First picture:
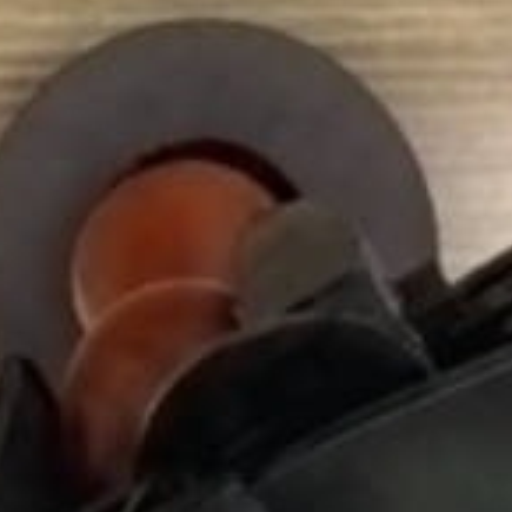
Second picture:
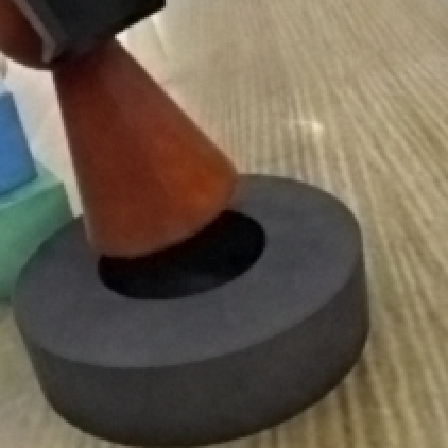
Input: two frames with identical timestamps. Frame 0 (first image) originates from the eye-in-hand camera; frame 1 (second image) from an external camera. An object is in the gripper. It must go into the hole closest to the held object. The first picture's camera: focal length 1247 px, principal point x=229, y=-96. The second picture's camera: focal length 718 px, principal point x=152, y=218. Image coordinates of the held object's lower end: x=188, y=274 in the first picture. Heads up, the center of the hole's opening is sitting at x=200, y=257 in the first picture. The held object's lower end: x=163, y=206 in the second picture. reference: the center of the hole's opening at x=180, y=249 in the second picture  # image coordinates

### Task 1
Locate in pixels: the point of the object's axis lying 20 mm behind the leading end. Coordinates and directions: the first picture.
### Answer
x=188, y=313
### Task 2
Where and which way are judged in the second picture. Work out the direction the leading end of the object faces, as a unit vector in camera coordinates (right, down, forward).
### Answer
[0.42, 0.77, 0.47]
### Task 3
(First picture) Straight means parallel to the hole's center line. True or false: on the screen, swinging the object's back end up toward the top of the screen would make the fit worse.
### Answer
False
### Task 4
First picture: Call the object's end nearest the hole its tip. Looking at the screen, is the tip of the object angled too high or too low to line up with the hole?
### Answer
Too high
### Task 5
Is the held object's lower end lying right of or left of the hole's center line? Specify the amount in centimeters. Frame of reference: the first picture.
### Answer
0.1 cm left
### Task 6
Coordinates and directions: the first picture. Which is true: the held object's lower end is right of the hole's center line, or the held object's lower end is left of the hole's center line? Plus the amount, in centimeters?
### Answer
0.1 cm left
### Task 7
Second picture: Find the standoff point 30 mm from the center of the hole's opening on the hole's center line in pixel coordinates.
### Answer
x=154, y=139
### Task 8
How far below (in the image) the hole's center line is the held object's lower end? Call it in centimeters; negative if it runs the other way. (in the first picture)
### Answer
0.2
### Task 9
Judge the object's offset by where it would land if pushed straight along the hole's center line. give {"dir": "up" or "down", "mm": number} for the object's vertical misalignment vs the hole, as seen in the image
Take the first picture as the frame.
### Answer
{"dir": "down", "mm": 2}
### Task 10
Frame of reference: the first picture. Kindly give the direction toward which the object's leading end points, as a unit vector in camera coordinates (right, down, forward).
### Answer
[-0.03, -0.01, 1.00]
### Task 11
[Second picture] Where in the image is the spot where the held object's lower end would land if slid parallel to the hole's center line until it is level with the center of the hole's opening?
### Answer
x=173, y=249
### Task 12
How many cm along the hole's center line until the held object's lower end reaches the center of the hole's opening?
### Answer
1.2 cm
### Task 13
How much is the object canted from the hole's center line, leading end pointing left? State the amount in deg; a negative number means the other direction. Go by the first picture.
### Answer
6
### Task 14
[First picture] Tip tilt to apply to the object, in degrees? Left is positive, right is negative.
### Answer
-6°
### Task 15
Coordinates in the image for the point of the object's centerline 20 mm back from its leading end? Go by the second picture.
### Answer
x=127, y=138
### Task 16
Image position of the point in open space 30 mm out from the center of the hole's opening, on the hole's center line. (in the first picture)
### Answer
x=182, y=273
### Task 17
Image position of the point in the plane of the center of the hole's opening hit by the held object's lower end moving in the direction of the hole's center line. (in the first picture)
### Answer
x=195, y=267
